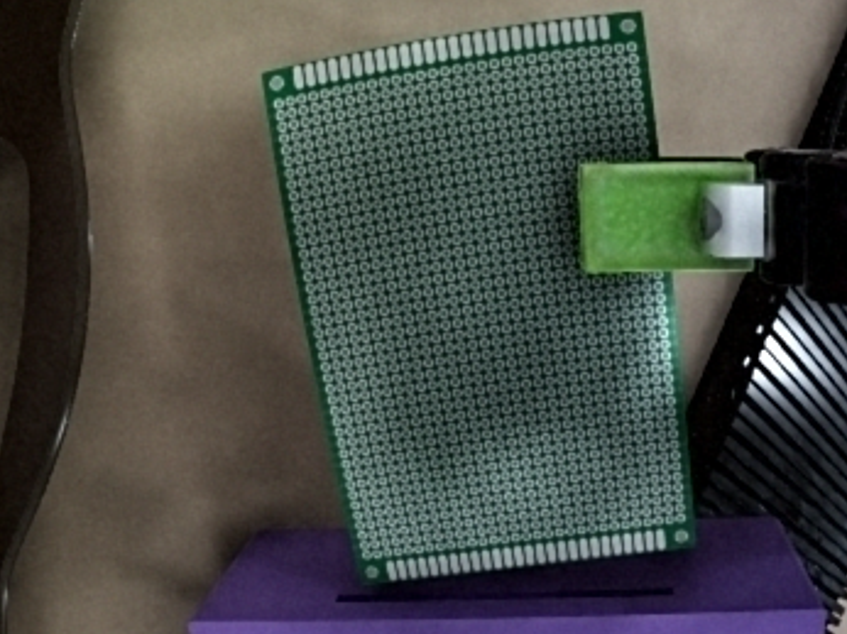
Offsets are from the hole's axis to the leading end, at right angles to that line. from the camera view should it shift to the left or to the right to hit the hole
to the left

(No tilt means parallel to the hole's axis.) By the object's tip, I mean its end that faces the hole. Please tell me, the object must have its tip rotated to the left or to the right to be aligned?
To the left.

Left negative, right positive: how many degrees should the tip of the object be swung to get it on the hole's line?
-5.7°
